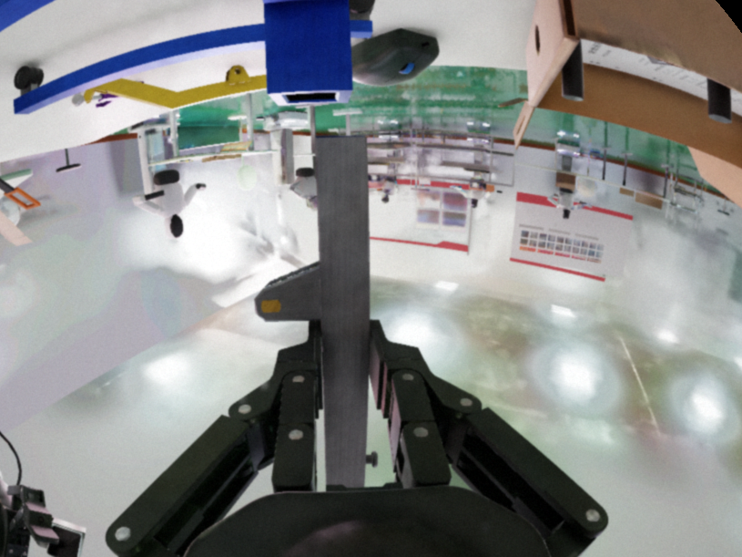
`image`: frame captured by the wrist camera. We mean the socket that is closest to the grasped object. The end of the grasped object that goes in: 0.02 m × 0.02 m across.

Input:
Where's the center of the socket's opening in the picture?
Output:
(311, 97)

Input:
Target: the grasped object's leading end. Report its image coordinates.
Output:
(339, 140)

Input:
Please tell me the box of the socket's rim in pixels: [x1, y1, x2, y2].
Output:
[282, 92, 338, 103]

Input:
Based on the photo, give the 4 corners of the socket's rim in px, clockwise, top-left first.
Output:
(282, 95), (338, 92), (336, 101), (288, 103)

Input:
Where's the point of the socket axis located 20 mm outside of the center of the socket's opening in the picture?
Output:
(313, 143)

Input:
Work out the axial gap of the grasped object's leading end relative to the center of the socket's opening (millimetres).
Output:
19.4 mm

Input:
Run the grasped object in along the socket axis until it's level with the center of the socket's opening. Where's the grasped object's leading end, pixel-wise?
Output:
(338, 95)

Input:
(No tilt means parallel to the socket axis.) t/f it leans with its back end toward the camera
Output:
true

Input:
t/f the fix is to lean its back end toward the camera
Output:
false

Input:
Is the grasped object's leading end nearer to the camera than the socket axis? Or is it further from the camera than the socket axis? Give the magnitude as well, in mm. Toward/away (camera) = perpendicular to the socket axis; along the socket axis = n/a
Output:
Can't tell exactly from this view: probably between 7.0 mm nearer and 4.0 mm further. I'd look again from closer, or from another side.
